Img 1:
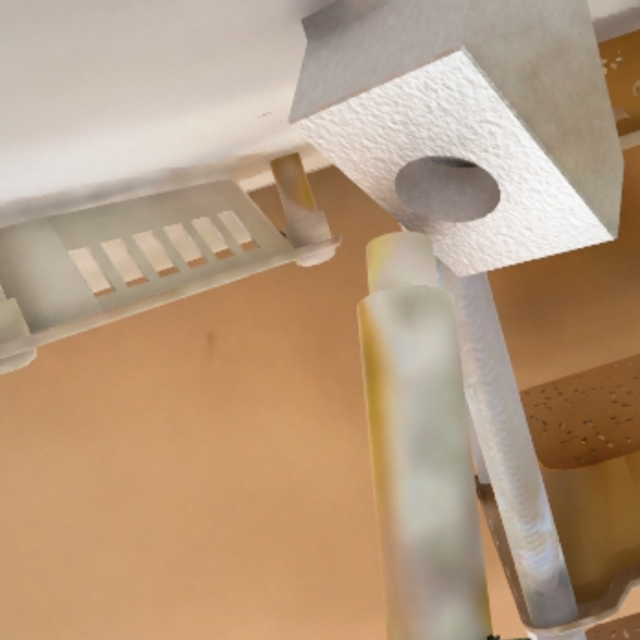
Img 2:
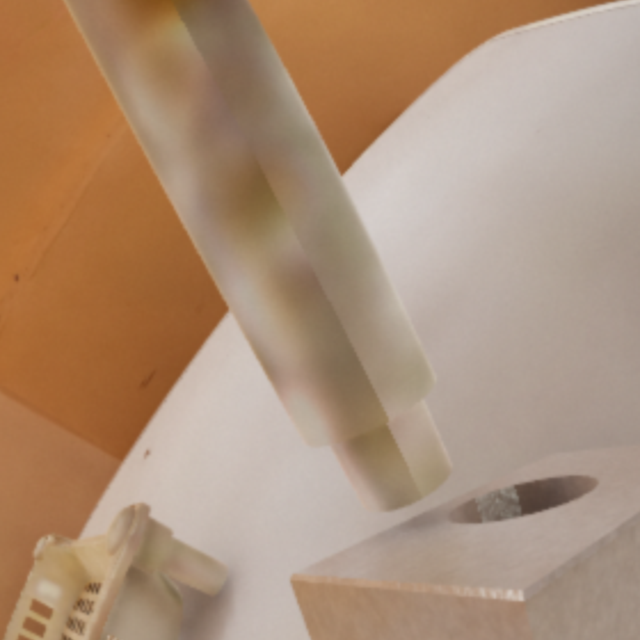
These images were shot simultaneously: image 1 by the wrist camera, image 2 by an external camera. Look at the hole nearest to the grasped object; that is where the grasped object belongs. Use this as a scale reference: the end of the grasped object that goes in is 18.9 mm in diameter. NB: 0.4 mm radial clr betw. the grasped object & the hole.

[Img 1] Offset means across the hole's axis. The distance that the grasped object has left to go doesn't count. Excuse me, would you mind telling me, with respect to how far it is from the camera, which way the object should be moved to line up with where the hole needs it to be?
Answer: Nearer the camera
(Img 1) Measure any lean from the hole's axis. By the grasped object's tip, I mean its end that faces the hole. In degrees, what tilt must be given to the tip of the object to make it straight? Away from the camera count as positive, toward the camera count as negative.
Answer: +8.8°
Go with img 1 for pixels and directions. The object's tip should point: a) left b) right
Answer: b
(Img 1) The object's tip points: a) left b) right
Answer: a
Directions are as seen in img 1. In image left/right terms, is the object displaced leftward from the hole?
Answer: Yes
